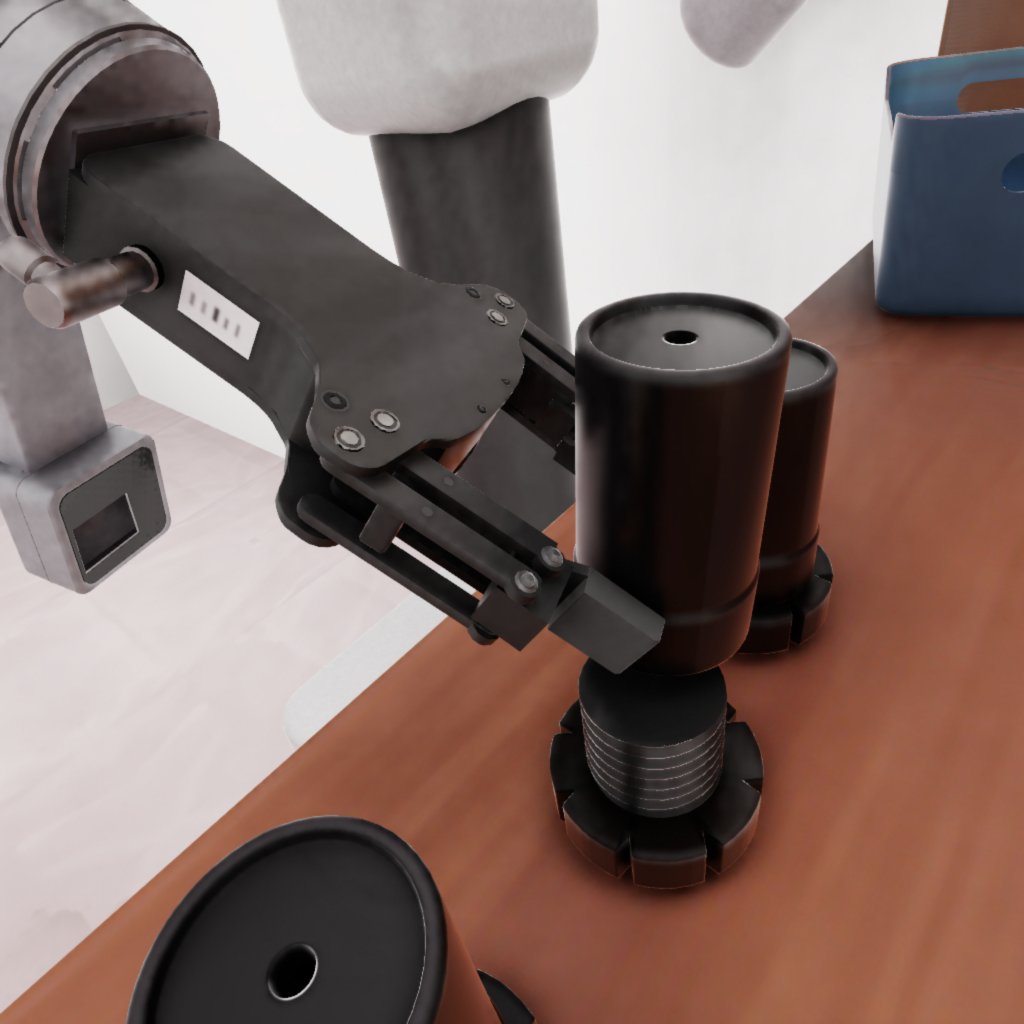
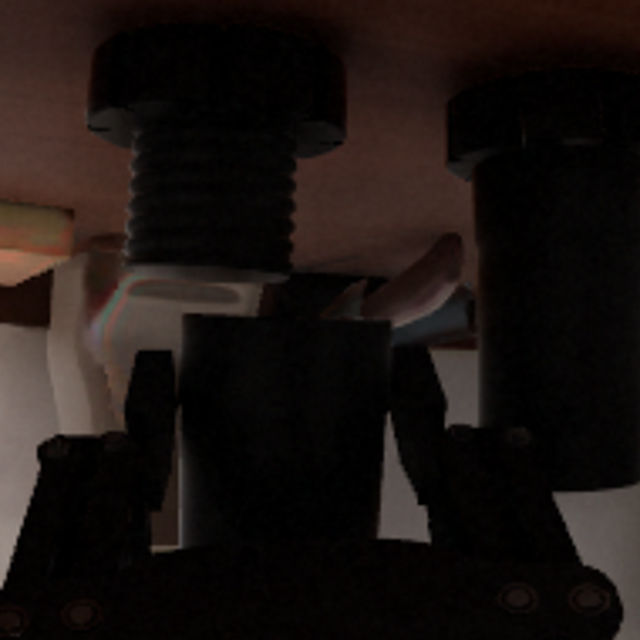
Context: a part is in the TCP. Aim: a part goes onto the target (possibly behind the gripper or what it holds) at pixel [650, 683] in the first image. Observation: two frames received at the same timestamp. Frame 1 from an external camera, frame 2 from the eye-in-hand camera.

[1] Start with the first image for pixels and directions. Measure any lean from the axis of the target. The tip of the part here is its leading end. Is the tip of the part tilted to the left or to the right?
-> The tip is tilted to the left.

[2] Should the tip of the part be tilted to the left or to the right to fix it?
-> The tip should be tilted to the right.

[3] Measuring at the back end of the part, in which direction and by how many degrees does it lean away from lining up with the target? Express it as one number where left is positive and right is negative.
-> -3°

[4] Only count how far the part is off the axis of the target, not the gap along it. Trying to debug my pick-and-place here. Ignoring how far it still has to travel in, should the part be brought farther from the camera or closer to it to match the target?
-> Closer

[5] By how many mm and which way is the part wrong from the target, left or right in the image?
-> 2.8 mm right

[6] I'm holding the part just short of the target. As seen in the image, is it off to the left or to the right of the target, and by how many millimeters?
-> To the right, 2.8 mm

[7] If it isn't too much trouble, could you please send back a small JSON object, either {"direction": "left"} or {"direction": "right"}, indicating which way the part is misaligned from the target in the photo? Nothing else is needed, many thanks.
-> {"direction": "right"}
